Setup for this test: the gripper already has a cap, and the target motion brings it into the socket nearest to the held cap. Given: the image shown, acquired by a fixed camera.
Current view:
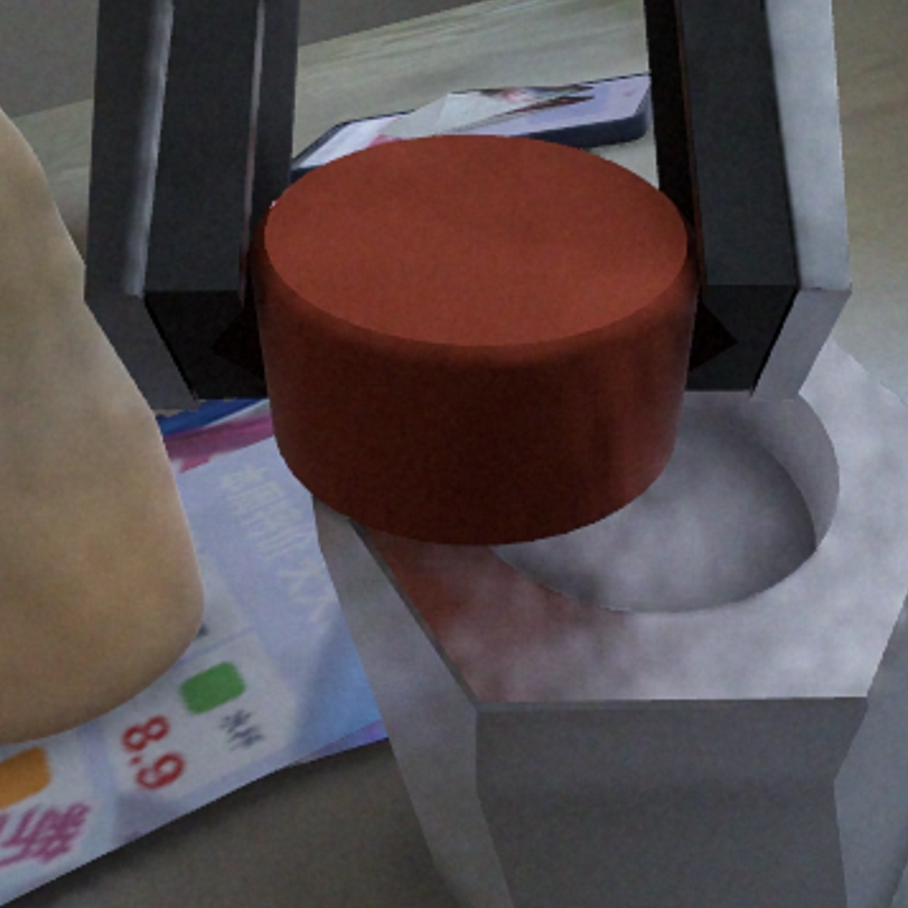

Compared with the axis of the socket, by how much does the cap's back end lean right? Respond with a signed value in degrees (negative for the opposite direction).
-1
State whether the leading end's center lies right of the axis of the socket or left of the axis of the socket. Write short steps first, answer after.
Leading end at (478, 406), socket at (643, 453)
Gap along the axis ≈ 12.0 mm
Pushed straight in, it lands at (478, 486)
Its miss has a component of 162.6 px left
Scale that way ≈ 9.19 px/mm
Offset = 162.6 / 9.19 = 17.7 mm
Answer: Left
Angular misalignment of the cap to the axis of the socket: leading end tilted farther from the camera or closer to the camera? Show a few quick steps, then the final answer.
If it were straight, the cap would be seen about 46° from end-on
It's seen about 53° from end-on
Its back end leans 53 - 46 = 7° farther from the camera, so its leading end points closer to the camera
Answer: Closer
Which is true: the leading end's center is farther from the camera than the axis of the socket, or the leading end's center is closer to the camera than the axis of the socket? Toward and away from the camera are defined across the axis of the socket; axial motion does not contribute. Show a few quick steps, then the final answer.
Leading end at (478, 406), socket at (643, 453)
Gap along the axis ≈ 12.0 mm
Pushed straight in, it lands at (478, 486)
Its miss has a component of 45.8 px closer to the camera
Scale that way ≈ 6.76 px/mm
Offset = 45.8 / 6.76 = 6.8 mm
Answer: Closer
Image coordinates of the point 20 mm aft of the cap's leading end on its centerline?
(478, 226)
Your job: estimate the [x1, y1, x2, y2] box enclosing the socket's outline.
[447, 325, 838, 613]
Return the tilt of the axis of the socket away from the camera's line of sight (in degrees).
44 deg
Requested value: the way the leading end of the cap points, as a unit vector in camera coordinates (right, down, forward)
[-0.05, 0.75, 0.66]
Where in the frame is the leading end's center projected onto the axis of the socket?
(656, 374)
